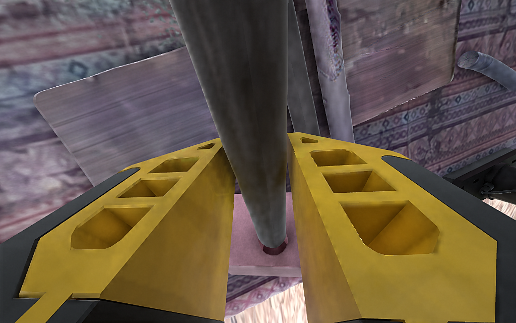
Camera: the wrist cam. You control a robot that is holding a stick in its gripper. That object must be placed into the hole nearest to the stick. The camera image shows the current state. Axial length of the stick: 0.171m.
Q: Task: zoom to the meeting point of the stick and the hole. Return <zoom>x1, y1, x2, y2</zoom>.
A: <zoom>240, 170, 350, 280</zoom>
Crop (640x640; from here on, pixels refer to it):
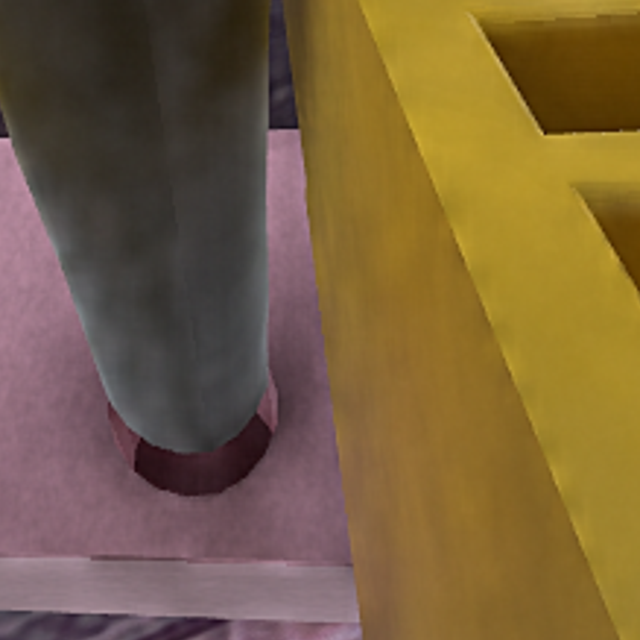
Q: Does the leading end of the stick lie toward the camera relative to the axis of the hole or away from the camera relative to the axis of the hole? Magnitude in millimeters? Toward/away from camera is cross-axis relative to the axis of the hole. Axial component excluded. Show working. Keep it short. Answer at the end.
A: Leading end at (185, 365), hole at (191, 403)
Gap along the axis ≈ 9.3 mm
Pushed straight in, it lands at (191, 390)
Its miss has a component of 12.9 px away from the camera
Scale that way ≈ 7.4 px/mm
Offset = 12.9 / 7.4 = 1.7 mm
=> away, 1.7 mm
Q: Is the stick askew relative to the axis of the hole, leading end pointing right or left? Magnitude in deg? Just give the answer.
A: left, 1°
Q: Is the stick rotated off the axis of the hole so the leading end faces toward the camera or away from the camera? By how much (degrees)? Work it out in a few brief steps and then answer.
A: If it were straight, the stick would be seen about 21° from end-on
It's seen about 18° from end-on
Its back end leans 21 - 18 = 3° toward the camera, so its leading end points away from the camera
=> away, 3°
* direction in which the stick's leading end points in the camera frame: [0.12, 0.63, 0.77]
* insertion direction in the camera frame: [0.15, 0.67, 0.73]
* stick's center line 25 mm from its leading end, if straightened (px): (165, 283)
